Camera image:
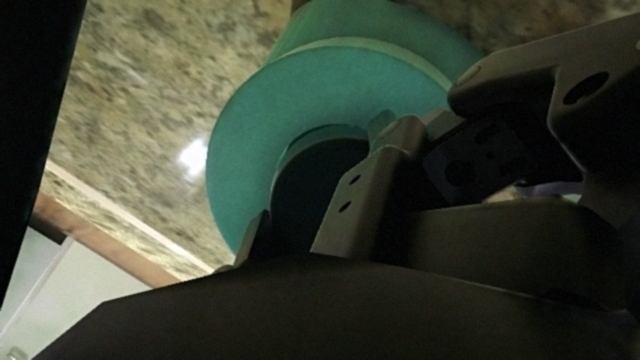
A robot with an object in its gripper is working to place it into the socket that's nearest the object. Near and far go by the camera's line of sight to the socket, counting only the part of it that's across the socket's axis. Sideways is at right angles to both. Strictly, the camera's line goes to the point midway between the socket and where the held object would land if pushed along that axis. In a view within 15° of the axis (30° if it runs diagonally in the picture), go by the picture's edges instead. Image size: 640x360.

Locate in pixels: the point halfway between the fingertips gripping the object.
(339, 191)
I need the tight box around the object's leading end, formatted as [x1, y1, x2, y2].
[271, 125, 411, 255]
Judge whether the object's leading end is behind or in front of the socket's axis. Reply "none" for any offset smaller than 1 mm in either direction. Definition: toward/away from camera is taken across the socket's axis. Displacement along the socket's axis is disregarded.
in front
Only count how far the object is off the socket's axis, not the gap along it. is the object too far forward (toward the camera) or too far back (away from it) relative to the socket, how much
too far forward, 3 mm
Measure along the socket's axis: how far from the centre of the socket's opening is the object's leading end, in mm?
8 mm
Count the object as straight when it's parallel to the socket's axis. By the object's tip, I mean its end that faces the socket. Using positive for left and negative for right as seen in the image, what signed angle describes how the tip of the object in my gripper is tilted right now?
11.3°
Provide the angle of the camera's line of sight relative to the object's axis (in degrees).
21.7
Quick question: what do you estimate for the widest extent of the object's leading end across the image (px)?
140
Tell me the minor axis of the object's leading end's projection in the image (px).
129
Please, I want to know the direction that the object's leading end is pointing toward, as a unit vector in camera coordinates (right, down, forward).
[-0.02, -0.35, 0.94]
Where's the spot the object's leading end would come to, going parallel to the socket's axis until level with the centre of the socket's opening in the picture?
(345, 183)
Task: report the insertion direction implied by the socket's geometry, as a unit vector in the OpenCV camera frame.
[0.18, -0.33, 0.93]
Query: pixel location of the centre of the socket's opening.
(340, 190)
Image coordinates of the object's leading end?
(341, 192)
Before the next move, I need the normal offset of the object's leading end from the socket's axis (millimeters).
3
